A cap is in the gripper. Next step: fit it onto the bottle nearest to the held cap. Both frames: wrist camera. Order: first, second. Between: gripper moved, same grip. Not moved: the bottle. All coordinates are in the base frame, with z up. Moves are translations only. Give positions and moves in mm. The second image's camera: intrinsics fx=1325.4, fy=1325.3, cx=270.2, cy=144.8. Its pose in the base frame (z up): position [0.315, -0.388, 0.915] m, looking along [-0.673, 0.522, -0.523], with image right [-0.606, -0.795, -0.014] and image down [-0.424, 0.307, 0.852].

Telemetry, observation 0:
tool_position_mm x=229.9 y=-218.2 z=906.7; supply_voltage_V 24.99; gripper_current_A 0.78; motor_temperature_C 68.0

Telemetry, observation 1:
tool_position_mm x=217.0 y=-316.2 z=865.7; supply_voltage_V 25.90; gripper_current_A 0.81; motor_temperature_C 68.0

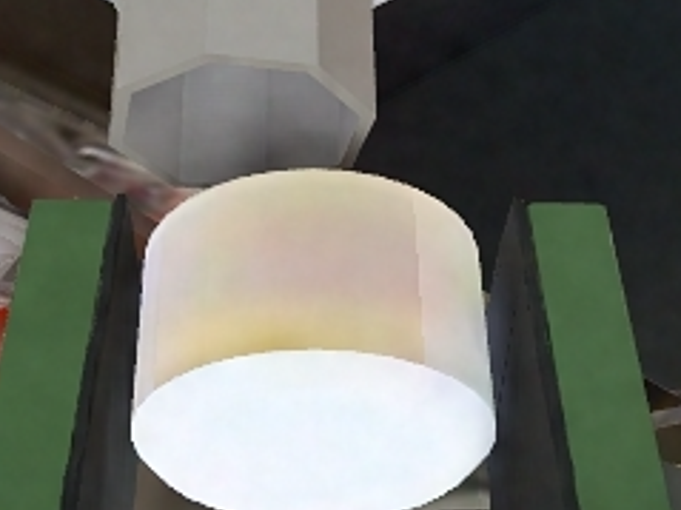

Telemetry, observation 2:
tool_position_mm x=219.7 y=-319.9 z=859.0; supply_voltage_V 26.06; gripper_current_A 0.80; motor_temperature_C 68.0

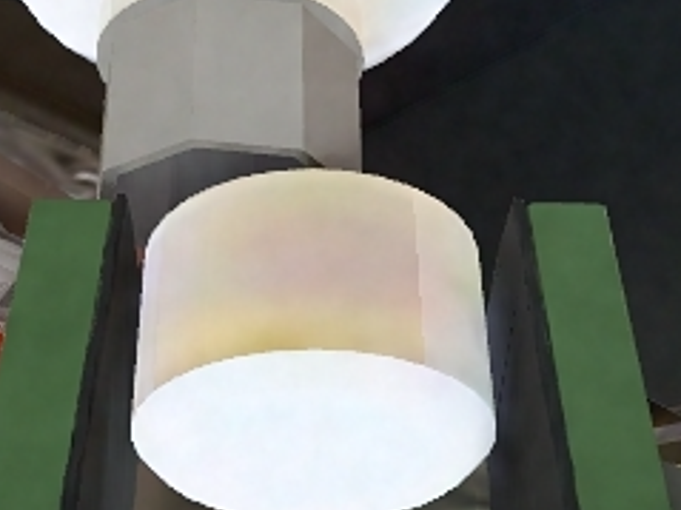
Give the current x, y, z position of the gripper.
x=219.7 y=-319.9 z=859.0
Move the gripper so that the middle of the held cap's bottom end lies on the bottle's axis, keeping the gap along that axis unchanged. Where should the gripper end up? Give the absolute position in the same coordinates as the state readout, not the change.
x=225.9 y=-313.8 z=859.0
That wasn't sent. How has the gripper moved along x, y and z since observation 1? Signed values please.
x=2.7 y=-3.7 z=-6.7
